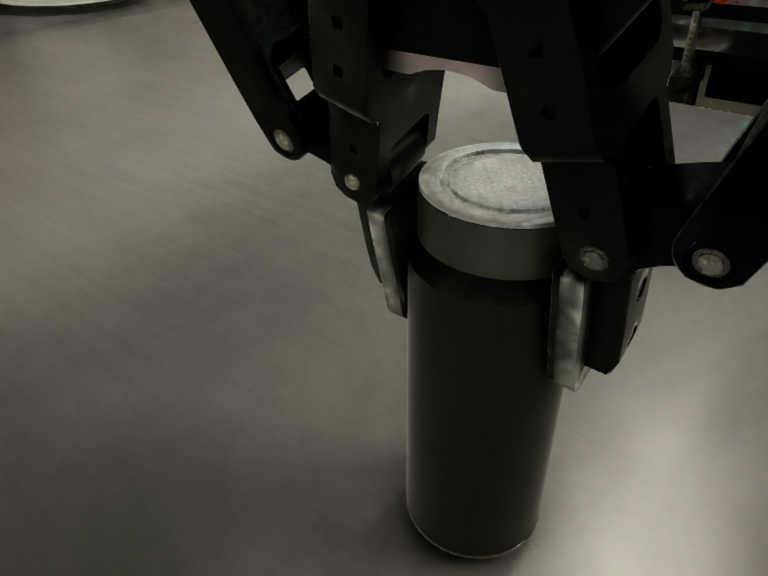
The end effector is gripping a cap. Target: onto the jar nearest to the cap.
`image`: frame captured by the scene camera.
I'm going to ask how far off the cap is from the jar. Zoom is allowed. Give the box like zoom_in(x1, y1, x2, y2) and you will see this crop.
zoom_in(360, 40, 700, 380)
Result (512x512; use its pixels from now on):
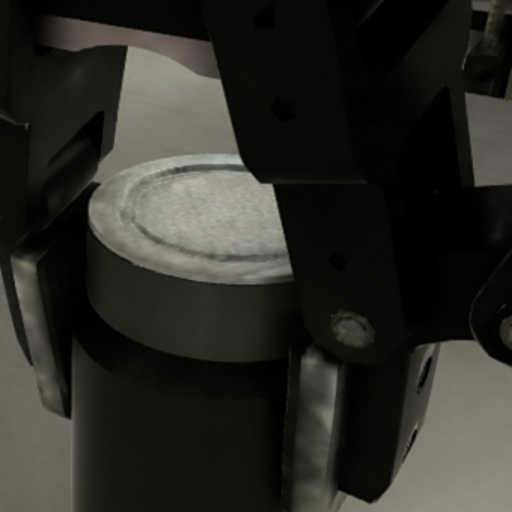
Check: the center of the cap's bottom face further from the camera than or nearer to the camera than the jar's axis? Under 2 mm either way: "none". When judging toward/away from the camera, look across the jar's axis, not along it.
further
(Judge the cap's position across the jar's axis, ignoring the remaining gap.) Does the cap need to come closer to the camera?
Yes.
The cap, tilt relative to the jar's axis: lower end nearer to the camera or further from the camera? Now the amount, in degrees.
further, 1°
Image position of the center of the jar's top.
[205, 321]
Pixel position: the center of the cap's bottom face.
[220, 286]
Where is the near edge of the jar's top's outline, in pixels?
[196, 399]
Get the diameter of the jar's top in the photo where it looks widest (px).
270 px
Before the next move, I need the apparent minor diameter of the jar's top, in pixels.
140 px
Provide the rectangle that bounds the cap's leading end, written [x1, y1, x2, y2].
[87, 226, 360, 361]
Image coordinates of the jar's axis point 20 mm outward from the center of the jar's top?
[217, 198]
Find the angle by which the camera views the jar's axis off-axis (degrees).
59°
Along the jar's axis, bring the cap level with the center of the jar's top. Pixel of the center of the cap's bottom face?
[218, 312]
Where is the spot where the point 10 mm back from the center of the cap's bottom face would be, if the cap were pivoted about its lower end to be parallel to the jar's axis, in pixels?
[227, 225]
